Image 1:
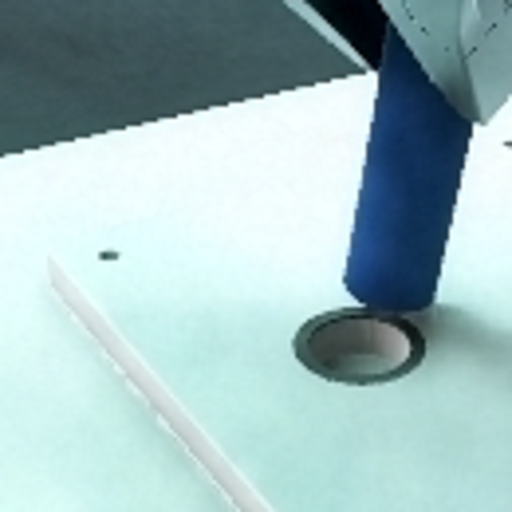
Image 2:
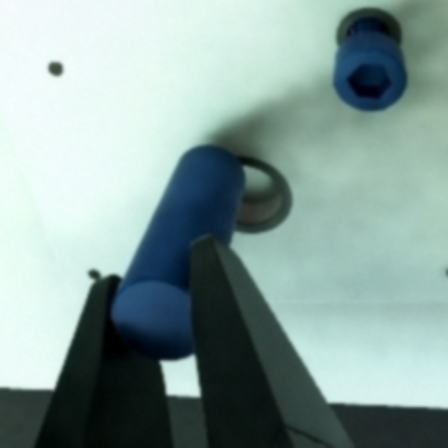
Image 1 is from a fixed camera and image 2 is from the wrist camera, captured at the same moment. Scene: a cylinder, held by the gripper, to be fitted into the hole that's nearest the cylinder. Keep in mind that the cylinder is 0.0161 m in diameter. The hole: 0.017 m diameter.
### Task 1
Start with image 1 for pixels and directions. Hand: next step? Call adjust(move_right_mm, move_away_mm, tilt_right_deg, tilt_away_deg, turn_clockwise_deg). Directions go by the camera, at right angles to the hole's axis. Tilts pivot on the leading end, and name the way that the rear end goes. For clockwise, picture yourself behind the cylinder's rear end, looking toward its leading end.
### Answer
adjust(-4.6, -9.9, -8, -2, 0)
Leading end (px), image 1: [388, 289]
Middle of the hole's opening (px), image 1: [359, 344]
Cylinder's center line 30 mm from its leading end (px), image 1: [421, 128]
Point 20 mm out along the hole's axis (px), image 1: [362, 241]
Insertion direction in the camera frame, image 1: [-0.08, 0.75, 0.66]
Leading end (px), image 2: [210, 176]
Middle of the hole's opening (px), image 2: [244, 196]
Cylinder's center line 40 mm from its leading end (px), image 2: [171, 286]
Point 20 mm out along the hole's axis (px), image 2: [231, 255]
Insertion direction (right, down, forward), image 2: [0.21, -0.44, 0.87]
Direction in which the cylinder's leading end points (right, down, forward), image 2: [0.19, -0.31, 0.93]
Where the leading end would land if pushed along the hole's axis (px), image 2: [214, 164]
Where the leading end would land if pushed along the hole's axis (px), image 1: [387, 312]
